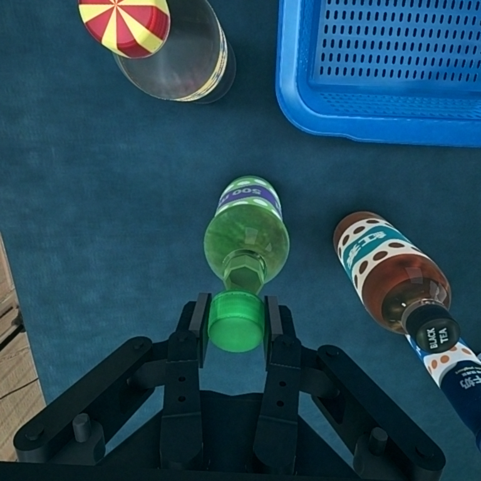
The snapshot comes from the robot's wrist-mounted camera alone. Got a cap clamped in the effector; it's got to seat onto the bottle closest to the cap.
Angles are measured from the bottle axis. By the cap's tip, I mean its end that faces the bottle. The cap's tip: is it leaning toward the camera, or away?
toward
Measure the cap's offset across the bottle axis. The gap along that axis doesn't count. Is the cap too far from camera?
Yes
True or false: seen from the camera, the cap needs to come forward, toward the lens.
True
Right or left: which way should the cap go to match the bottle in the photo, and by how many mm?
Right, 2.0 mm
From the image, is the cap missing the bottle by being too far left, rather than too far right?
Yes
